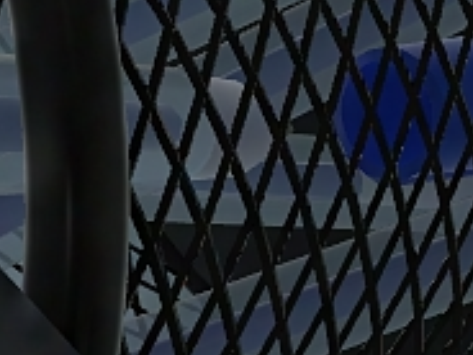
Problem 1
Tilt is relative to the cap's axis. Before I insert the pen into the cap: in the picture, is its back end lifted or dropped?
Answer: Lifted

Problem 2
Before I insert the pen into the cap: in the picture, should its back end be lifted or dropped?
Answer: Dropped

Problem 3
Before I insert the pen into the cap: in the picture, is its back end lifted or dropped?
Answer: Lifted

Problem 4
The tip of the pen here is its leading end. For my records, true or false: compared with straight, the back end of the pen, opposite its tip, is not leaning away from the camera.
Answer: True

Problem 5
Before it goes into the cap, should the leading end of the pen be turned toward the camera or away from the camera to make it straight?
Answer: toward

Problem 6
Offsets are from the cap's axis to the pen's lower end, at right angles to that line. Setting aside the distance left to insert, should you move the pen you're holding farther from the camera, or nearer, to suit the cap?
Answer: Nearer

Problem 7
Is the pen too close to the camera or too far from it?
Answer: Too far

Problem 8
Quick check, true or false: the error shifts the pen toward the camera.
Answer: False
